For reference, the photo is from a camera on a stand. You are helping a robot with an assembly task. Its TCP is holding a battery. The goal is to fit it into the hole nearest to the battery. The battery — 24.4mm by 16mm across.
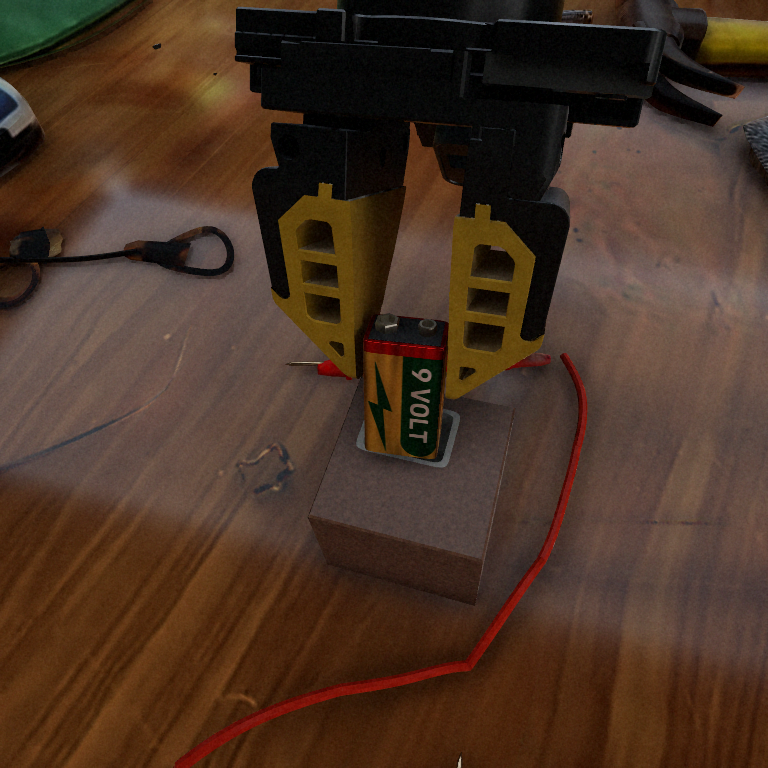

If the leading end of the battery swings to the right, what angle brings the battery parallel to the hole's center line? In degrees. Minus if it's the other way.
+5

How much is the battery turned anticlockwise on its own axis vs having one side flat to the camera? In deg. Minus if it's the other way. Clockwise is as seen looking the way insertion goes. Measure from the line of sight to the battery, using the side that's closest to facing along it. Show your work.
Across its leading end, its midline runs from (368, 435) to (438, 445)
Square to the camera, that would run from (367, 438) to (439, 441)
So it's rolled about 7° clockwise
So: -7

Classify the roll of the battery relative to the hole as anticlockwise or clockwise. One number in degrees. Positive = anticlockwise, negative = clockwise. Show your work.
Across its leading end, its midline runs from (368, 435) to (438, 445)
Matched to the hole, that would run from (369, 432) to (438, 447)
So it's rolled about 7° anticlockwise
So: +7

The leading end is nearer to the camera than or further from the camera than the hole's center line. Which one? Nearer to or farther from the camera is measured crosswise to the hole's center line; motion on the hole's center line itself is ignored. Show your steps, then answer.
Leading end at (403, 440), hole at (408, 430)
Gap along the axis ≈ 3.3 mm
Pushed straight in, it lands at (403, 445)
Its miss has a component of 14.5 px nearer to the camera
Scale that way ≈ 2.5 px/mm
Offset = 14.5 / 2.5 = 5.8 mm
So: nearer

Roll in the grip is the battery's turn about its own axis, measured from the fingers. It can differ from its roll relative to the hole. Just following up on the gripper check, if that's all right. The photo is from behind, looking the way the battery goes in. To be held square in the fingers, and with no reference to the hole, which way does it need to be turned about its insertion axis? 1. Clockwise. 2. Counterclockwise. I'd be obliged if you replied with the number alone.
1

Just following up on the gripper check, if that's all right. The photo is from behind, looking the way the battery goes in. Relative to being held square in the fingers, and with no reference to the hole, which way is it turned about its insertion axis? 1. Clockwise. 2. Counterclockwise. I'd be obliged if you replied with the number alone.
2

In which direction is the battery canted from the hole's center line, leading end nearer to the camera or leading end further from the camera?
nearer

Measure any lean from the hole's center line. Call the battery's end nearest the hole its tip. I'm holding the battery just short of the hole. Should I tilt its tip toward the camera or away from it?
Away from the camera.

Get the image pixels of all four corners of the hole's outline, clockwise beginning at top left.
(377, 398), (454, 414), (441, 464), (361, 445)

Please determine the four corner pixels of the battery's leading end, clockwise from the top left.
(372, 420), (441, 429), (436, 461), (363, 452)

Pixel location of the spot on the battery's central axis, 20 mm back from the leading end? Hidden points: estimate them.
(404, 395)

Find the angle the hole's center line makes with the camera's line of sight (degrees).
30

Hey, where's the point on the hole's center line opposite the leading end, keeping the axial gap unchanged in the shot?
(408, 425)
